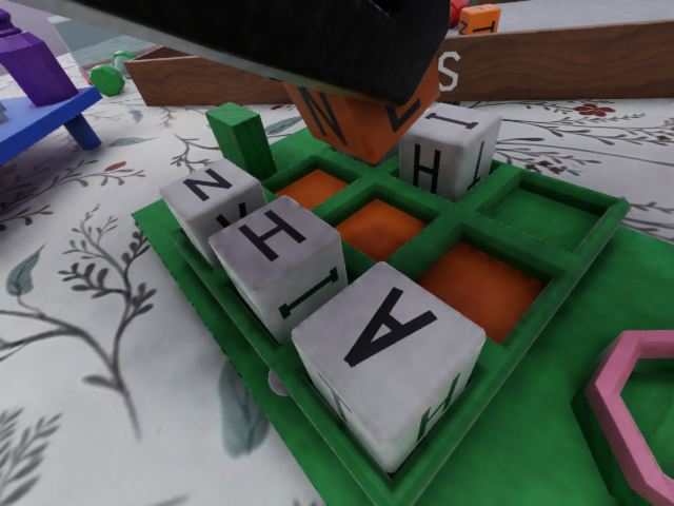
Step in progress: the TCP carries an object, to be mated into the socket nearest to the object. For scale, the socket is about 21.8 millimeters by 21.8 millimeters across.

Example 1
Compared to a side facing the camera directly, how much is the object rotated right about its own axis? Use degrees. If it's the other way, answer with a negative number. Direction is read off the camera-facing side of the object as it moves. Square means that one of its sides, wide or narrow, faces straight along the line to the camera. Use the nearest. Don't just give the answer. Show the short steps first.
Across its lower end, its midline runs from (341, 152) to (404, 87)
Square to the camera, that would run from (329, 139) to (420, 98)
So it's rolled about 35° right
=> 35

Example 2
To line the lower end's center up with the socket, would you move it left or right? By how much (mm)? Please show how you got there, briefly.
Lower end at (373, 119), socket at (377, 217)
Gap along the axis ≈ 26.3 mm
Pushed straight in, it lands at (378, 217)
Its miss has a component of 0.7 px right
Scale that way ≈ 3.75 px/mm
Offset = 0.7 / 3.75 = 0.2 mm
=> Left, 0.2 mm

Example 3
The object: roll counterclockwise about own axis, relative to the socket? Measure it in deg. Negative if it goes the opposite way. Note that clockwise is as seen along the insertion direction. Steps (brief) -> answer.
Across its lower end, its midline runs from (341, 152) to (404, 87)
Matched to the socket, that would run from (342, 153) to (403, 87)
So it's rolled about 2° clockwise
=> -2

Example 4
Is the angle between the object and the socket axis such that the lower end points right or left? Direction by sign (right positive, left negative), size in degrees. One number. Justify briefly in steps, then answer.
Lower end at (373, 119)
10 mm back along its center line: (358, 74)
If it were straight, that would be at (370, 65)
The difference has a component of 13.2 px left
At about 5.5 px/mm, that's 13.2 / 5.5 = 2.4 mm
Its top leans asin(2.4 / 10) = 14° that way, so its lower end points right
=> 14

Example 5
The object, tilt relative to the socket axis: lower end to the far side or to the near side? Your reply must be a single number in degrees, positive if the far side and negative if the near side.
13

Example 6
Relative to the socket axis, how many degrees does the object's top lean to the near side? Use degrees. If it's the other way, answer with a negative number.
13
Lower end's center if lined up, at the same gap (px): (372, 119)
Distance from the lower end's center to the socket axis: 0.2 mm
